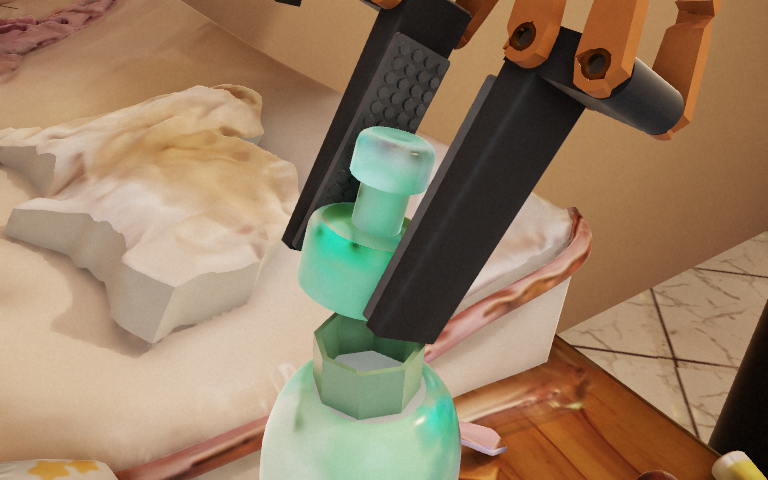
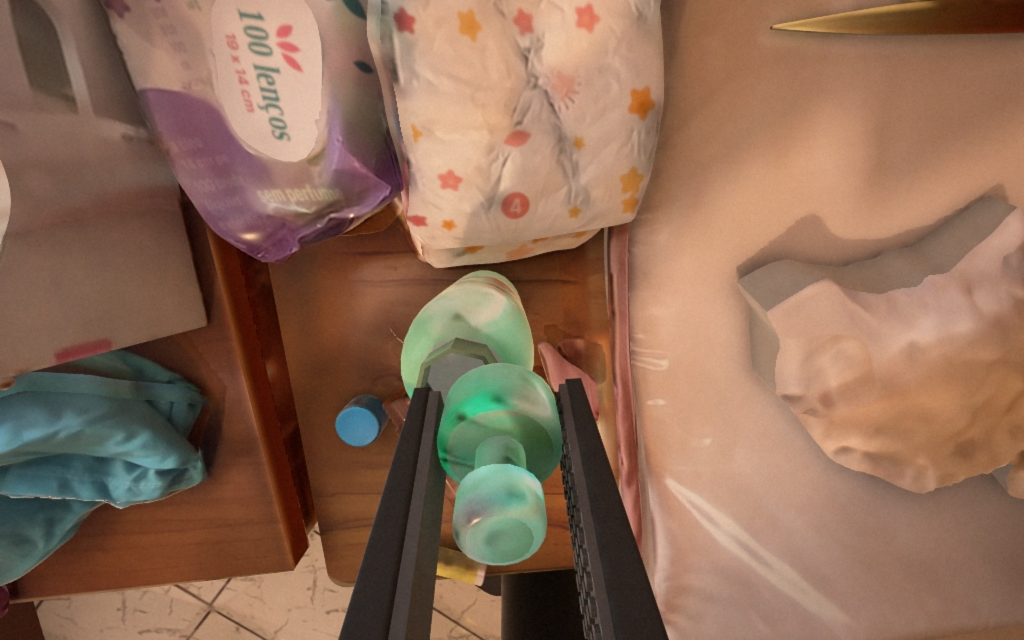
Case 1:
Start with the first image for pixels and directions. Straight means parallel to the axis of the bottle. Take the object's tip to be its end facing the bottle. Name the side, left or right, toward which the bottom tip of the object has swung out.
left
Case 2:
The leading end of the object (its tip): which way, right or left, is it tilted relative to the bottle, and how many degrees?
Left, 11°
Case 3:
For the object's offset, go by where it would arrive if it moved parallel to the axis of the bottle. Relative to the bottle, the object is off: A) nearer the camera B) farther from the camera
B
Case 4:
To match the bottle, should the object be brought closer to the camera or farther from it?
Closer
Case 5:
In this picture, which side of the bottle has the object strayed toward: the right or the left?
It has strayed toward the left.
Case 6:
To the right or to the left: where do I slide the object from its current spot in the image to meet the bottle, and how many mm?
To the right, 3.4 mm
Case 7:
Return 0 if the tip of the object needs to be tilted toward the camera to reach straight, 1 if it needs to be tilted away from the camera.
1
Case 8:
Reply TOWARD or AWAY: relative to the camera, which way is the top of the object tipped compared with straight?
AWAY
